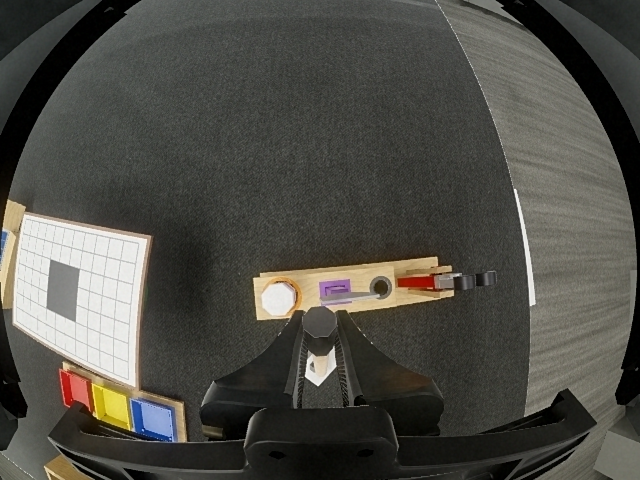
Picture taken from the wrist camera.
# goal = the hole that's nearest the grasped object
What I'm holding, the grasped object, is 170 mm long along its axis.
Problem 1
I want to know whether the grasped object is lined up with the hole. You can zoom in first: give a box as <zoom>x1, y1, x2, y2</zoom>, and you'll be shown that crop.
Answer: <zoom>270, 310, 370, 410</zoom>
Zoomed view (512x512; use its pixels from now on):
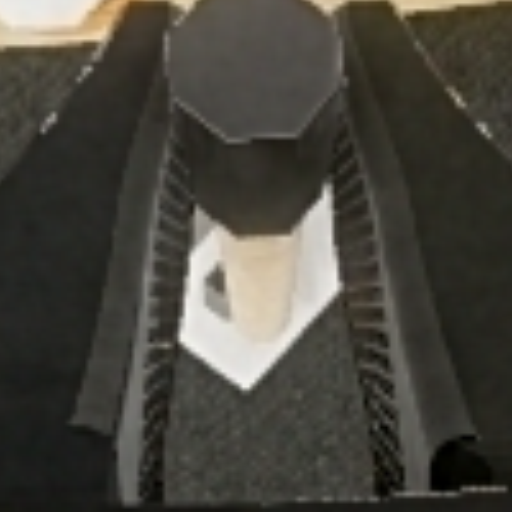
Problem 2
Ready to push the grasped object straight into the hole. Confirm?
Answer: No. Tilt the grasped object's rear end 26° away from the viewer, pivoting on its leading end. Move the grasped object 4 mm to the left and 4 mm toward the viewer. Then slide it straight in.
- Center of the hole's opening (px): (235,290)
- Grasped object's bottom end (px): (261,317)
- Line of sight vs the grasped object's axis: 7°
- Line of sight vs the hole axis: 19°
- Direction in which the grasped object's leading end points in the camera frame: [0.01, 0.56, 0.83]
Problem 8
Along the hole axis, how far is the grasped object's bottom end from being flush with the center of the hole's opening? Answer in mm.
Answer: Unclear from this far: roughly 0 to 29 mm. A closer look would help.
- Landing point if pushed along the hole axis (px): (258,304)
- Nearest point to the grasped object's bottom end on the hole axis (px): (237,303)
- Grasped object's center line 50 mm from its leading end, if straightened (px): (281,421)
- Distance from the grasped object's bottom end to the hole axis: 5 mm
